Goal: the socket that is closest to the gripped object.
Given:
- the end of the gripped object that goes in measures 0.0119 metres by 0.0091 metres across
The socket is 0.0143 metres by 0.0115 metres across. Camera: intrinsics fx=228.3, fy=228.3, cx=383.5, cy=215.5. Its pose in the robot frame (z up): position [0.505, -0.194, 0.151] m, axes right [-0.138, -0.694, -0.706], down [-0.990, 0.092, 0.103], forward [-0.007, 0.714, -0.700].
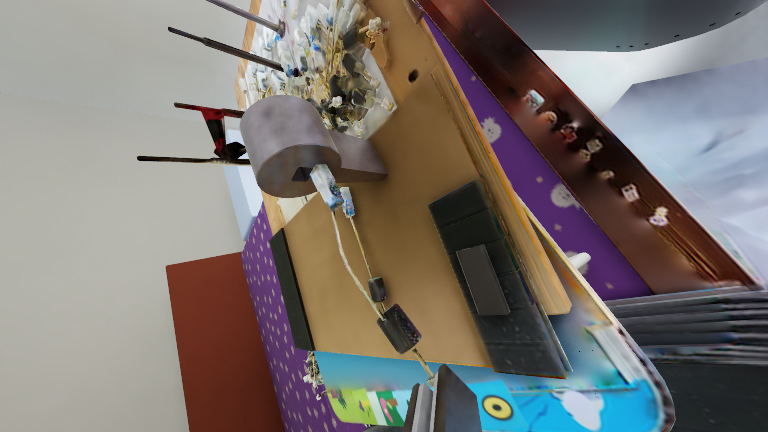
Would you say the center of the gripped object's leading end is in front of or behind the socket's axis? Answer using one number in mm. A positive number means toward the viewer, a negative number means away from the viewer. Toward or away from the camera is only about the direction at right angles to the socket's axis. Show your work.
Leading end at (317, 169), socket at (302, 174)
Gap along the axis ≈ 0.6 mm
Pushed straight in, it lands at (317, 168)
Its miss has a component of 0.7 px toward the viewer
Scale that way ≈ 0.92 px/mm
Offset = 0.7 / 0.92 = 0.8 mm
Final answer: 0.8
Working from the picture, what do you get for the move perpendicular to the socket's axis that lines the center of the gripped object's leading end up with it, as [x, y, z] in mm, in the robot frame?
[-2.8, 5.6, 7.8]
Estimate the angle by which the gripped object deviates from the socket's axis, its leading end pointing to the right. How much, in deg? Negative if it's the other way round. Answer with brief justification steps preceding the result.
Leading end at (317, 169)
50 mm back along its center line: (354, 233)
If it were straight, that would be at (346, 236)
The difference has a component of 8.2 px to the right
At about 1.71 px/mm, that's 8.2 / 1.71 = 4.8 mm
Its rear end leans asin(4.8 / 50) = 6° that way, so its leading end points to the left
Final answer: -6
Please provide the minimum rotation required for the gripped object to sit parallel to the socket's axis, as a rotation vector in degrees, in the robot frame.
[-3, 5, -1]
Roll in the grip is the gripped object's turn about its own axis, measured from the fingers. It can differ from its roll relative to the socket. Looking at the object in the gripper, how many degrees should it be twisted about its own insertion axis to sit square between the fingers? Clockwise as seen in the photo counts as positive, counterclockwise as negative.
18°
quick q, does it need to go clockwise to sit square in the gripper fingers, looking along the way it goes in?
yes
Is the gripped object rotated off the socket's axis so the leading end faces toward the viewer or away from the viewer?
toward
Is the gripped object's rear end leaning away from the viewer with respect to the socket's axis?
yes
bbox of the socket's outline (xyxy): [290, 166, 315, 181]
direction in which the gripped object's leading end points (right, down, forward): [-0.51, -0.82, 0.26]
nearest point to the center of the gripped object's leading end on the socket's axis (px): (303, 175)
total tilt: 6°
